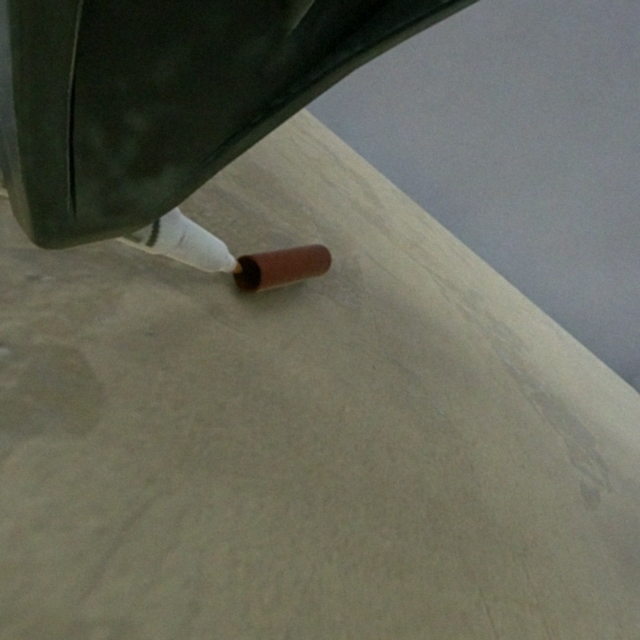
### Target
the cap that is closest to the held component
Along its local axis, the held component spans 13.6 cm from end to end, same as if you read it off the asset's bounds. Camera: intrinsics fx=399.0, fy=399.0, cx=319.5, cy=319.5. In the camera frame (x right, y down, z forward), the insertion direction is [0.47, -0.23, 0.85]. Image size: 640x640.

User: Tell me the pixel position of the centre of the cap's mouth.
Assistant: (247, 274)
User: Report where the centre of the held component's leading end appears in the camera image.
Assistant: (240, 270)
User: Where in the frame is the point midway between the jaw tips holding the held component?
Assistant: (125, 176)
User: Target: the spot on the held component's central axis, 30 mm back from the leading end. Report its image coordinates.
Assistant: (178, 237)
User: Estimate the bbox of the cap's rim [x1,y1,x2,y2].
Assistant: [234, 257, 260, 290]
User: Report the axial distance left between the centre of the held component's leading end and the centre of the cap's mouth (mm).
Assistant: 4 mm
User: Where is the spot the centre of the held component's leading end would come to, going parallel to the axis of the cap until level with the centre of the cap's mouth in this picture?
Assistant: (248, 268)
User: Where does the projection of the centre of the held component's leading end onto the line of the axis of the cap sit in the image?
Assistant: (238, 276)
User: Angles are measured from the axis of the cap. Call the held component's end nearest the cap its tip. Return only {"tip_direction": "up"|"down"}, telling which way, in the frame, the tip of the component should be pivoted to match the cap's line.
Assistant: {"tip_direction": "up"}
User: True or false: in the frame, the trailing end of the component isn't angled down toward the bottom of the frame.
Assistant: True
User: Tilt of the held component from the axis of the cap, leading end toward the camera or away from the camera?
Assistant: Away
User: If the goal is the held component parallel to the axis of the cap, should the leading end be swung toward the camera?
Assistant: Yes
